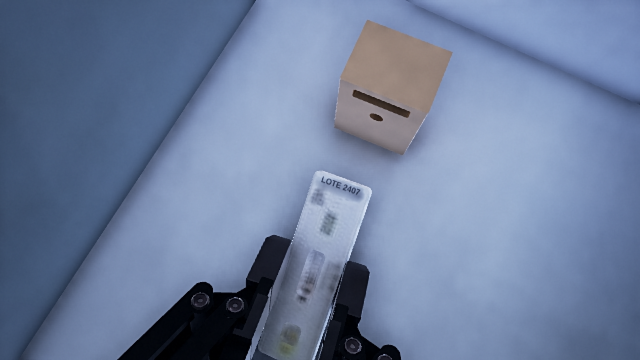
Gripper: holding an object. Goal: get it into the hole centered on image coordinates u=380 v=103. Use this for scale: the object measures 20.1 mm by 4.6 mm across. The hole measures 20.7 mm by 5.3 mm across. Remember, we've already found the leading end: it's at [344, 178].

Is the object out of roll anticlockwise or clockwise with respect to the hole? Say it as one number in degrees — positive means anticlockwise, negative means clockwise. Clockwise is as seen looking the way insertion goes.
10.0
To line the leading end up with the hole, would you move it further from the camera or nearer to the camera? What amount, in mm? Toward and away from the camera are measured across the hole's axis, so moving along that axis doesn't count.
Nearer, 5.1 mm
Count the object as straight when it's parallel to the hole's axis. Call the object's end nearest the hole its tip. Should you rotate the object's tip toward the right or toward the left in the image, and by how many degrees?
Toward the right, 4.8°
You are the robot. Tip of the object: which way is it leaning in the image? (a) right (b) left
b
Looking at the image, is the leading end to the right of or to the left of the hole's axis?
Left
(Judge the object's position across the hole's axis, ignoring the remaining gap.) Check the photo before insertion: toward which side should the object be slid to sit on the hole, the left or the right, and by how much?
The right, 1.2 mm
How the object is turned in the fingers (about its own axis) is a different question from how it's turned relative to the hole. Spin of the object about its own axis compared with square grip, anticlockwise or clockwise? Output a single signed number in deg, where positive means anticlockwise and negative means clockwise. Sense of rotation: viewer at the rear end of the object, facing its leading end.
11.5
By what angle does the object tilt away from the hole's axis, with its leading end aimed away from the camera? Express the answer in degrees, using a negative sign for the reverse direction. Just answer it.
-22.1
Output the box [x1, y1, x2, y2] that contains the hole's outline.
[352, 89, 410, 118]
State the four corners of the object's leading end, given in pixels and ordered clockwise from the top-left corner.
[315, 169], [319, 169], [373, 188], [371, 189]
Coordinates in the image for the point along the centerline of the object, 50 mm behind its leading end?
[298, 314]
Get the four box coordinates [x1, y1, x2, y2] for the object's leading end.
[315, 169, 373, 189]
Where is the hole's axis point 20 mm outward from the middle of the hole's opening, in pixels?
[358, 154]
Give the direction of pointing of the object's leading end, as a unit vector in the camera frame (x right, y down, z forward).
[0.31, -0.94, -0.11]
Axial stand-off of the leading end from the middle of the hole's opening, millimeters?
28.1 mm
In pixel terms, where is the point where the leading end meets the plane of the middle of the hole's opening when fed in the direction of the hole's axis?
[375, 108]
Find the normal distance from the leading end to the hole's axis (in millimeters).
5.2 mm
